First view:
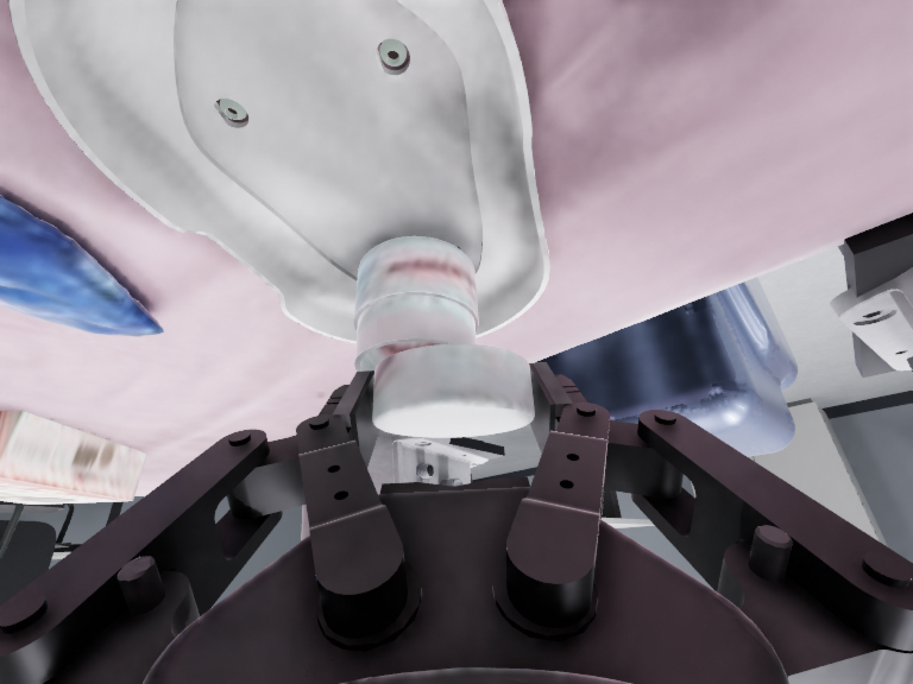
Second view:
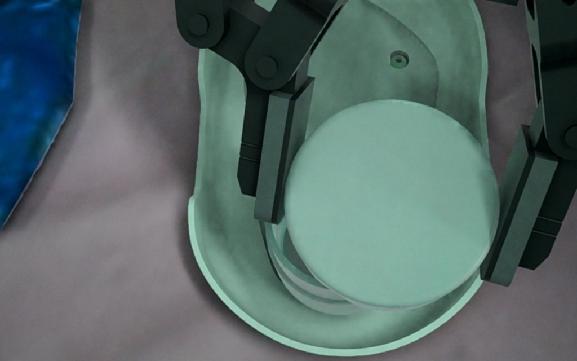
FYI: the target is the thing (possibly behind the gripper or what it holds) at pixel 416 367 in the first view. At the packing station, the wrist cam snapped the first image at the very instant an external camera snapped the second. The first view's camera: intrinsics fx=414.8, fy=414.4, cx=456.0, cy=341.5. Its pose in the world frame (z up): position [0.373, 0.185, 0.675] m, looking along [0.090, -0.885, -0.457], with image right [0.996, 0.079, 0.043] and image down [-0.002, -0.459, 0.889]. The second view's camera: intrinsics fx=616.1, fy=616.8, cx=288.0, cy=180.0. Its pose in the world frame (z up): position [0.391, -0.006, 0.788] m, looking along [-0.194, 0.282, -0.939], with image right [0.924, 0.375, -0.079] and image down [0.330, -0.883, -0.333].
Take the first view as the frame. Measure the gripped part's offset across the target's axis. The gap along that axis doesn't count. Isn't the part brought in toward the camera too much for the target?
Yes

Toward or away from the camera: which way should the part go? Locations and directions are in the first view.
Away from the camera

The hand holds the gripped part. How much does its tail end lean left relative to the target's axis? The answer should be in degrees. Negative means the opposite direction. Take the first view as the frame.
0

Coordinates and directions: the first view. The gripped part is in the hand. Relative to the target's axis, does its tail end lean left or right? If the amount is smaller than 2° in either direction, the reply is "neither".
neither

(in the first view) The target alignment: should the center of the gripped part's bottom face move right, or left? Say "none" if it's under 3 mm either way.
left

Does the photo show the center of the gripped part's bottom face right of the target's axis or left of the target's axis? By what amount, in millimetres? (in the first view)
13 mm right

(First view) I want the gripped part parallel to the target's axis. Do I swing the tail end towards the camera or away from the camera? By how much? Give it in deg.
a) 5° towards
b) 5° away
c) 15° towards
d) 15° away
a

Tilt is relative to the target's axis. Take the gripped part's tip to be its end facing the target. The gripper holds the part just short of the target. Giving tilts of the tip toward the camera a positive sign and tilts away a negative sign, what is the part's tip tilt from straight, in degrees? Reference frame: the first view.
+5°
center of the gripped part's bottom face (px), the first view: x=452, y=372
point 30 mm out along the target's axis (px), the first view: x=416, y=448
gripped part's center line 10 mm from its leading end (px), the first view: x=453, y=399
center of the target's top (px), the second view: x=340, y=213
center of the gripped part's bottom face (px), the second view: x=386, y=212
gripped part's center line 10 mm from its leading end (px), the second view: x=388, y=205
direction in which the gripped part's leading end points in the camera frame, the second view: [0.11, 0.26, 0.96]
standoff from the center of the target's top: 4 mm
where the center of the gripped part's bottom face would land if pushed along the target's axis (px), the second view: x=386, y=216
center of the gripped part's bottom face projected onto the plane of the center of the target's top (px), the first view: x=452, y=363
